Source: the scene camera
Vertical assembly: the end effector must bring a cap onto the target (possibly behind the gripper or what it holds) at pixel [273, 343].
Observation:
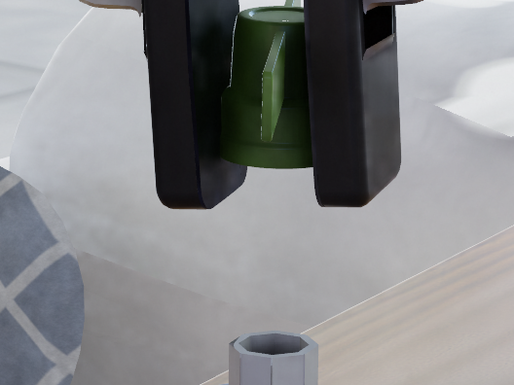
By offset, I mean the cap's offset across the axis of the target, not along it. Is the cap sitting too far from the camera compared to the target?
No
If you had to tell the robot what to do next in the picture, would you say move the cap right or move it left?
I'd say move it left.
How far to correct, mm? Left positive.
0.8 mm
